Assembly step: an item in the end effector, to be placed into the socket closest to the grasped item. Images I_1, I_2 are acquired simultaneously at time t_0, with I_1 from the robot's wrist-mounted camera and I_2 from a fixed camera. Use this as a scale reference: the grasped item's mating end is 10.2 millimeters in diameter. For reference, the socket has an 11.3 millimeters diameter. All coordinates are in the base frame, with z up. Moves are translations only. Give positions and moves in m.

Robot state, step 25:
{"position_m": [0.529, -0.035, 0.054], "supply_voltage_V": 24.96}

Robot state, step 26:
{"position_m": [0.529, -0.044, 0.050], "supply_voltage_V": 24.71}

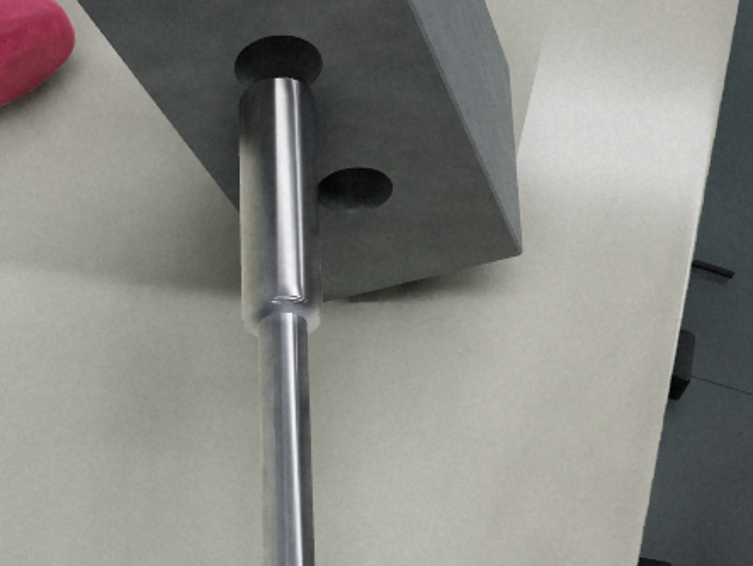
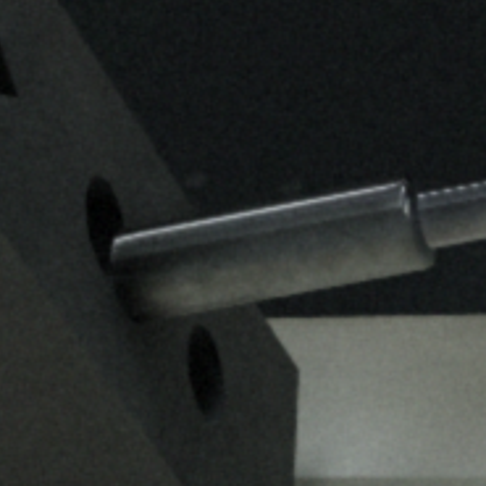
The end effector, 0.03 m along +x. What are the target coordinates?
[0.559, -0.044, 0.050]
